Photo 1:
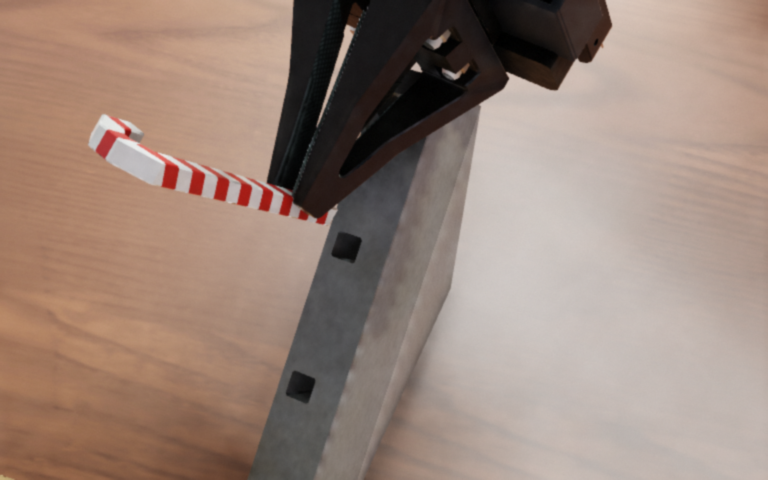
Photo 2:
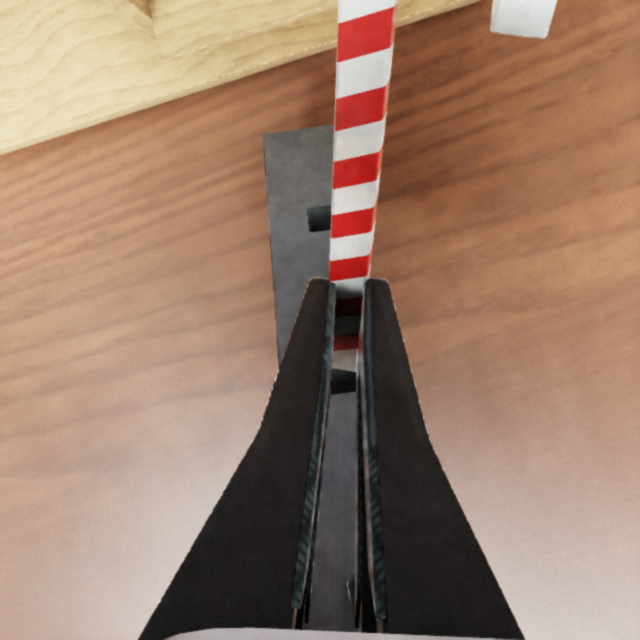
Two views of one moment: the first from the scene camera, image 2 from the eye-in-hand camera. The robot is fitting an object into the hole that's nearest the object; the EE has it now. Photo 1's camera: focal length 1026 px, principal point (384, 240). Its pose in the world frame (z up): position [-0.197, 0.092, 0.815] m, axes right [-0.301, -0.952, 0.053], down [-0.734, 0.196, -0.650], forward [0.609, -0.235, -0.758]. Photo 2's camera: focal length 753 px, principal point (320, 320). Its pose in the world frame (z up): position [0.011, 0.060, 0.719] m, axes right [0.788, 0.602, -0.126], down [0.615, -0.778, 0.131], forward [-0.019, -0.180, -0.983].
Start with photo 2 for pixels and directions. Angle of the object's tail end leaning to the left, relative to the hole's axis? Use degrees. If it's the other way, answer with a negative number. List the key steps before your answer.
Leading end at (344, 357)
50 mm back along its center line: (357, 178)
If it were straight, that would be at (324, 184)
The difference has a component of 33.6 px to the right
At about 6.59 px/mm, that's 33.6 / 6.59 = 5.1 mm
Its tail end leans asin(5.1 / 50) = 6° that way, so its leading end points to the left
So: -6
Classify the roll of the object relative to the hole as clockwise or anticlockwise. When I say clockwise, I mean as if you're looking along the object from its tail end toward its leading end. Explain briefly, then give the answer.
Across its leading end, its midline runs from (328, 355) to (360, 360)
Matched to the hole, that would run from (328, 358) to (360, 356)
So it's rolled about 16° clockwise
So: clockwise
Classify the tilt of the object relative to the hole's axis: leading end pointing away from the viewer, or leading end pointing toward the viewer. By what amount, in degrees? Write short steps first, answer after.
Leading end at (344, 357)
50 mm back along its center line: (357, 178)
If it were straight, that would be at (324, 184)
The difference has a component of 3.2 px away from the viewer
At about 4.73 px/mm, that's 3.2 / 4.73 = 0.7 mm
Its tail end leans asin(0.7 / 50) = 1° that way, so its leading end points toward the viewer
So: 1° toward
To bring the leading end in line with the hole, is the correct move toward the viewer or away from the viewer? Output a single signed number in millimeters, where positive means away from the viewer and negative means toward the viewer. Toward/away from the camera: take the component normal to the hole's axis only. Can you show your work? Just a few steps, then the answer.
Photo 2: leading end at (344, 357), hole at (344, 375)
Photo 1: leading end at (326, 212), hole at (346, 247)
Let g be the gap along the axis, d the offset away from photo 2's camera, and s the offset to the right in photo 2
s ≈ 0.5 mm
In photo 2 it looks 3.7 mm out along the axis: 0.51 g + 0.86 d = 3.7
In photo 1 it looks -9.7 mm across the axis (down is positive): 0.99 d - 0.13 s = -9.7
Solving: g = 23.7 mm, d = -9.7 mm
So: 9.7
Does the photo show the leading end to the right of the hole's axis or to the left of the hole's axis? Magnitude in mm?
0.5 mm right
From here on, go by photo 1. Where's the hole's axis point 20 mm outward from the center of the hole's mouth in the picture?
(323, 242)
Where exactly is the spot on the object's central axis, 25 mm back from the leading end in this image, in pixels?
(285, 202)
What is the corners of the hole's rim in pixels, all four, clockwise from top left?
(338, 230), (362, 238), (354, 264), (330, 255)
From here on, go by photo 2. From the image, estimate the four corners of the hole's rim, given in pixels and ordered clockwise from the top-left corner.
(323, 361), (361, 357), (366, 390), (326, 395)
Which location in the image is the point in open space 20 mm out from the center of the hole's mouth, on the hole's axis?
(338, 329)
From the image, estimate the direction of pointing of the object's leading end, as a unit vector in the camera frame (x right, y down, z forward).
[-0.01, 0.59, 0.81]
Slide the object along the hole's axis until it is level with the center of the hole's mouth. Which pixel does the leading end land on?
(350, 411)
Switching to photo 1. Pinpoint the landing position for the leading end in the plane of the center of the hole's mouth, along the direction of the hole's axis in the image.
(354, 220)
